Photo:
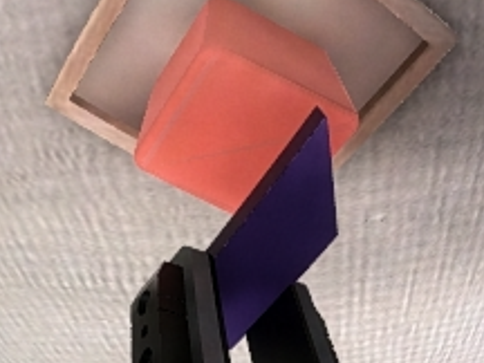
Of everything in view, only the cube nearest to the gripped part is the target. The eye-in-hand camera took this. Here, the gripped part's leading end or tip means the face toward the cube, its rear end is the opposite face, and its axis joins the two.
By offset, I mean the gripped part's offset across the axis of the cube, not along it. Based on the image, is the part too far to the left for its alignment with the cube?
No
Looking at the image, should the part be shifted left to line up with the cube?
Yes
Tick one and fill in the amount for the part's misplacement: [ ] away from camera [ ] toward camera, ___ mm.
Away from camera, 7.7 mm
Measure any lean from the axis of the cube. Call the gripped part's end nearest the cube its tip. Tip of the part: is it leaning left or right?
Left.
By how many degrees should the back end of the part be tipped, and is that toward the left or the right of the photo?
11°, toward the left.
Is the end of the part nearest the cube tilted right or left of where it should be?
left
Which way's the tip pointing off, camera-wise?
Away from the camera.
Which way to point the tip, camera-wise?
Toward the camera.
